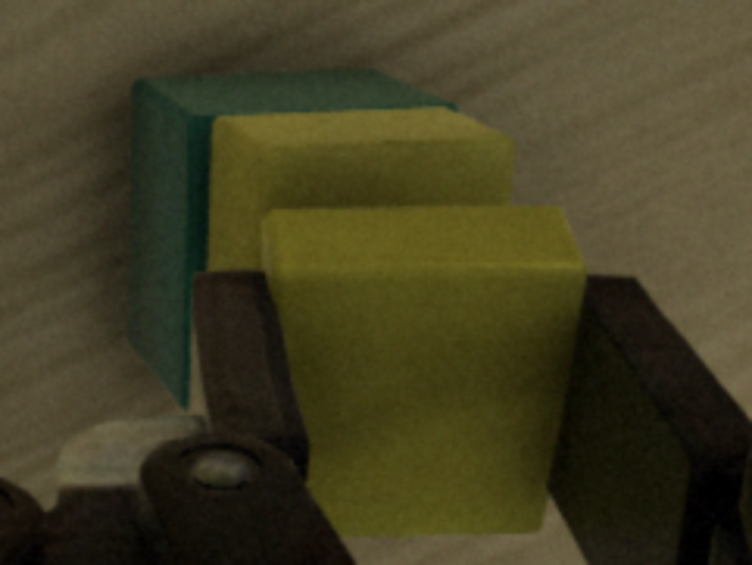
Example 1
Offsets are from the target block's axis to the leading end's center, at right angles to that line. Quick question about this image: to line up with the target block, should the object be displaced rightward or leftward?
It should be displaced rightward.

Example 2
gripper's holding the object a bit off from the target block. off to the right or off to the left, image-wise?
to the left

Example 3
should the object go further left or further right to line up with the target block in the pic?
further right

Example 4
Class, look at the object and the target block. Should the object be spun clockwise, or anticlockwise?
clockwise

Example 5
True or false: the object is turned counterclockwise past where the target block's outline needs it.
True

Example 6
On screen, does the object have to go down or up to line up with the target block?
Up

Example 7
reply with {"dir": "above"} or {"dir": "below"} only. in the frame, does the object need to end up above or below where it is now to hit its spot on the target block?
{"dir": "above"}

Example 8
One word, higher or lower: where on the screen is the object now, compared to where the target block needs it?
lower

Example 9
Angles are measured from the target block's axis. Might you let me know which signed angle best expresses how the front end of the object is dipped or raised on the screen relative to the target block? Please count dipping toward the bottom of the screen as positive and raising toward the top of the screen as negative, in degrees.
-17.6°

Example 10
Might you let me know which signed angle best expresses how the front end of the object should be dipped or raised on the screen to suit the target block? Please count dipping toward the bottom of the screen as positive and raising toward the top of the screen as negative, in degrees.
+17.6°

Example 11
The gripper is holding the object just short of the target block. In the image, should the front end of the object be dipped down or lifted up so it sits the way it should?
down

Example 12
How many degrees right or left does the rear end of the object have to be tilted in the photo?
12.8° right.

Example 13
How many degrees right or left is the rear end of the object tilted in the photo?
12.8° left.
